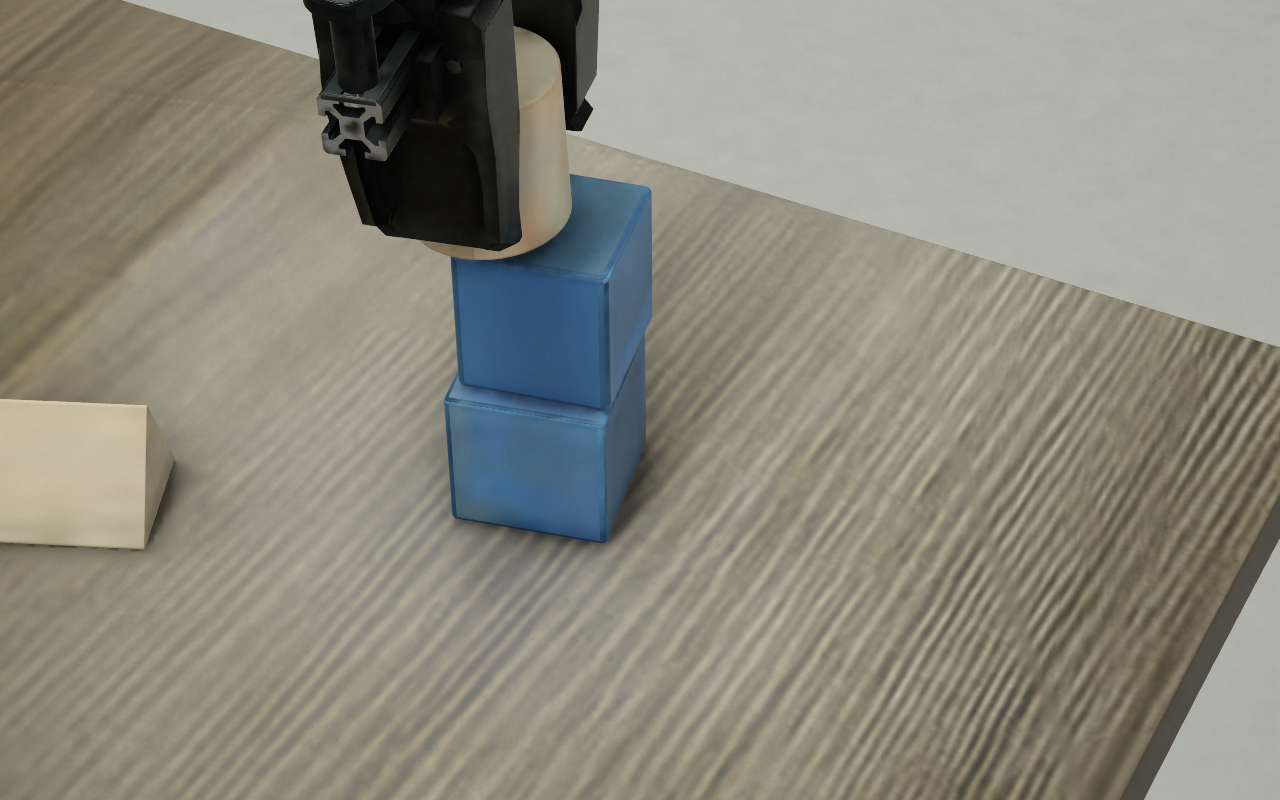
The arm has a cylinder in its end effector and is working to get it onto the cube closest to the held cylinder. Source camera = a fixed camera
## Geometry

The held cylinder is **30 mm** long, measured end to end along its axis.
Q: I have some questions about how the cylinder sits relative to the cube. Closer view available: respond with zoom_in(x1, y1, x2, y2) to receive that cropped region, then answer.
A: zoom_in(140, 0, 670, 530)
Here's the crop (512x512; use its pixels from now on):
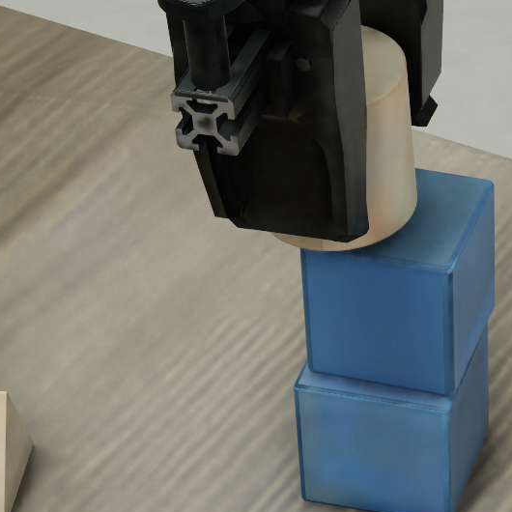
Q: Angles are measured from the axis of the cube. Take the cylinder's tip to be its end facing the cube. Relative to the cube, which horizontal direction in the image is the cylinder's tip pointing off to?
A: Right
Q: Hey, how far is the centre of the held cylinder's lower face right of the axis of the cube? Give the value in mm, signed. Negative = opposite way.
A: -10.9
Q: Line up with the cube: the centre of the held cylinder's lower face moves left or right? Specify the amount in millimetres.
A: right, 10.9 mm
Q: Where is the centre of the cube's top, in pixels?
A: (398, 211)
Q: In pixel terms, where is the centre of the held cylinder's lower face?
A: (337, 204)
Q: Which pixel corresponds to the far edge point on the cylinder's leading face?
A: (336, 158)
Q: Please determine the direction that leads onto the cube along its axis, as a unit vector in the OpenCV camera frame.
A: [0.01, 0.77, 0.64]
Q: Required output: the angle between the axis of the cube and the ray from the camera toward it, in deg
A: 54°
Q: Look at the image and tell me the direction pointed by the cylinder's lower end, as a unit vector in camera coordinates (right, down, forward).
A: [0.05, 0.76, 0.64]
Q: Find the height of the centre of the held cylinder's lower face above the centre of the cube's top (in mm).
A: 1.8 mm
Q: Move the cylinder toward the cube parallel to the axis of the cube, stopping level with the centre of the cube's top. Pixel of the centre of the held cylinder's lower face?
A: (338, 212)
